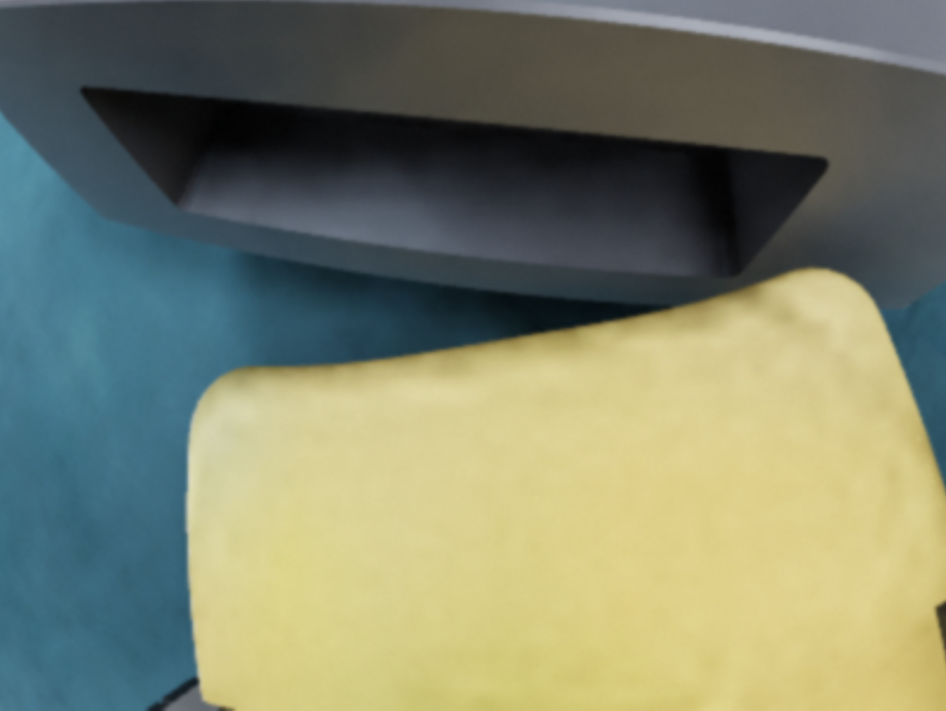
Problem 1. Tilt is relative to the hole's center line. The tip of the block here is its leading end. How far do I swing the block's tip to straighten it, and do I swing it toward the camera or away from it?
7°, toward the camera
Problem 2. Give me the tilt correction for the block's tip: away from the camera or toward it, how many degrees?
Toward the camera, 7°
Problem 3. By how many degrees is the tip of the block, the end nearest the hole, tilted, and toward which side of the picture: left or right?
13° to the left
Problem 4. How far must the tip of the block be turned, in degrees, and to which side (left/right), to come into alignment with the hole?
13 degrees, right
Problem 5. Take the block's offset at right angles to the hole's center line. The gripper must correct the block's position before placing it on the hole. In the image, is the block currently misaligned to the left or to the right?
To the right
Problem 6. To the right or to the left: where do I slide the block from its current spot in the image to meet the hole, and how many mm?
To the left, 14.1 mm
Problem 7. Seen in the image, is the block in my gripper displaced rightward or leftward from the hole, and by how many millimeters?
Rightward, 14.1 mm
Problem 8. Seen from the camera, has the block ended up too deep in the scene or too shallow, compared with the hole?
Too deep
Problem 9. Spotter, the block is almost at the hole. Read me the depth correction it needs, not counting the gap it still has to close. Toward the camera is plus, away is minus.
+14.4 mm
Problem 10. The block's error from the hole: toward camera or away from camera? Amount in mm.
Away from camera, 14.4 mm.
